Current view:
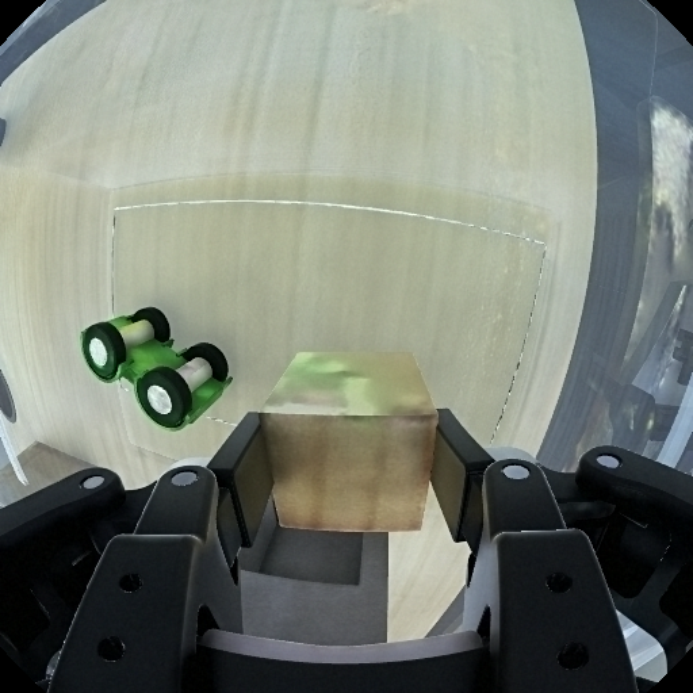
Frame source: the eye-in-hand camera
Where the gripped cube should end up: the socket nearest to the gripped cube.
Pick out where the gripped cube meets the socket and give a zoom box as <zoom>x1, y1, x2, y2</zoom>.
<zoom>160, 260, 520, 620</zoom>
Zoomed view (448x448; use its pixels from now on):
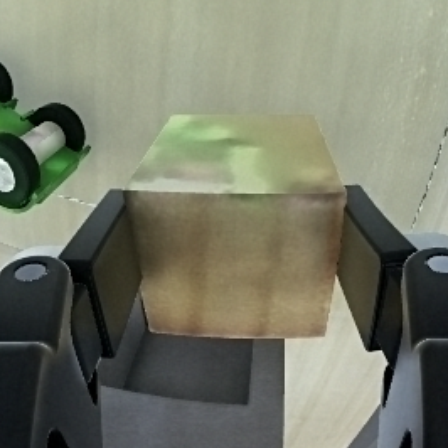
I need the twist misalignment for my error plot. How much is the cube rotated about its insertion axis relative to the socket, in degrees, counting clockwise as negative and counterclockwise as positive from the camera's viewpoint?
2°
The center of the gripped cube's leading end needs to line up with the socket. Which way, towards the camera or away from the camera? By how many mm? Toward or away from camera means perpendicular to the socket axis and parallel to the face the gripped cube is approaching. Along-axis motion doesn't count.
towards, 3.0 mm
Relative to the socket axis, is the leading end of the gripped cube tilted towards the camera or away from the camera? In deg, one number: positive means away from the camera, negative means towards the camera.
1
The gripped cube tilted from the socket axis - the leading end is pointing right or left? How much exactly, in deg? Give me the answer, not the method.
0°
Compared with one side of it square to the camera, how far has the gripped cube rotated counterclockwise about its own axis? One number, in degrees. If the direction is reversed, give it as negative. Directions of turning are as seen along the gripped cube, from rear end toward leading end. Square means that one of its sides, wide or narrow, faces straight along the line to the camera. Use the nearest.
-3
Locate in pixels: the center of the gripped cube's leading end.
(241, 277)
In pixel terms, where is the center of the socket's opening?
(182, 336)
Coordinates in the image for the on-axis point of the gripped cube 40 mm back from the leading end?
(239, 165)
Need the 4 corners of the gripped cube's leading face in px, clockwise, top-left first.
(181, 230), (308, 231), (325, 338), (149, 333)
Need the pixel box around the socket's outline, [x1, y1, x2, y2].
[90, 281, 257, 405]
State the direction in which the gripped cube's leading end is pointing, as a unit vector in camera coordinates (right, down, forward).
[0.02, 0.96, 0.29]
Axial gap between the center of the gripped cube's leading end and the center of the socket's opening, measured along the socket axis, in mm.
23.6 mm
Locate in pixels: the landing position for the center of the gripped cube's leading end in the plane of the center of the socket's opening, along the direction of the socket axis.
(241, 326)
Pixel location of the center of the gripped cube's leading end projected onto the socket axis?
(175, 287)
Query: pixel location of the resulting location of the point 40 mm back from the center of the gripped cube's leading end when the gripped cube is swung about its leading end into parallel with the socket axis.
(239, 165)
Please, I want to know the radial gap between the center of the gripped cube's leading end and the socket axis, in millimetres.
21.0 mm
